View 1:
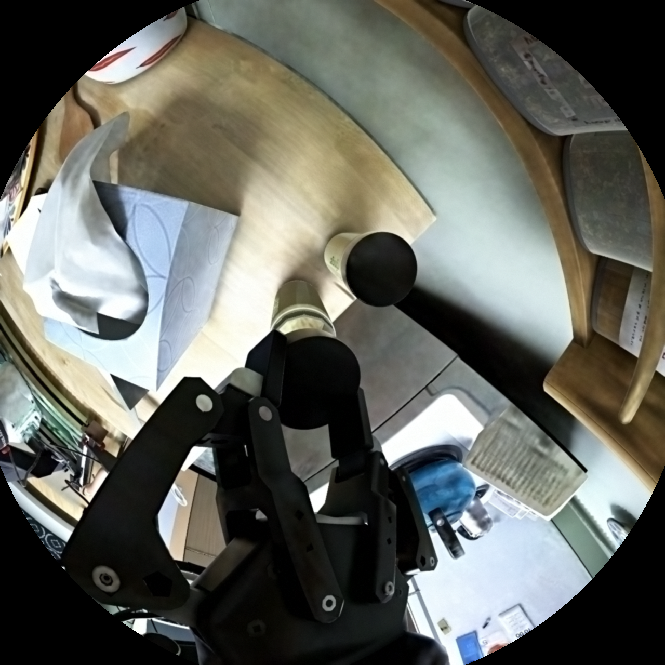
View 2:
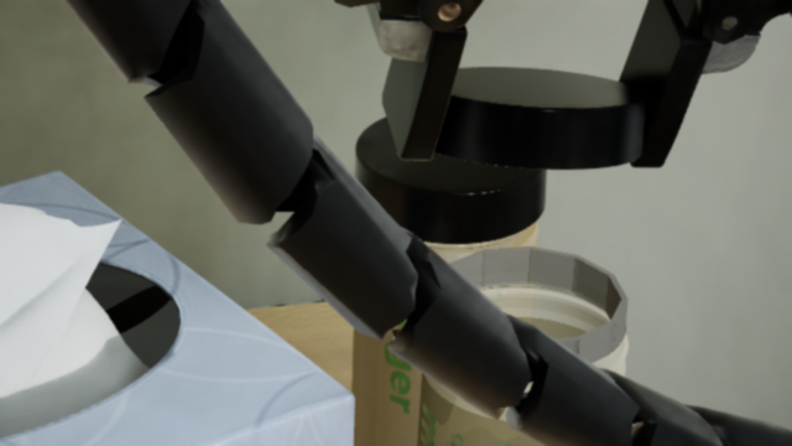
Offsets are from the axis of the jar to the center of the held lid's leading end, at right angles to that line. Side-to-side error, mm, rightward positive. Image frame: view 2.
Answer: -2.9 mm
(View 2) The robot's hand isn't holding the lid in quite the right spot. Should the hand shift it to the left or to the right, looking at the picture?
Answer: It should shift it to the right.
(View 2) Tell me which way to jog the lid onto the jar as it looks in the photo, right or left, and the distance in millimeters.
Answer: Right, 2.9 millimeters
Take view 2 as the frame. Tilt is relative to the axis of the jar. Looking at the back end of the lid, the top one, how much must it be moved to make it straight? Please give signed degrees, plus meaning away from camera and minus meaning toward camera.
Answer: -15°
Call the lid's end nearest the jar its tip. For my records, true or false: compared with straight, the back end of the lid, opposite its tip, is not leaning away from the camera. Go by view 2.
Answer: False
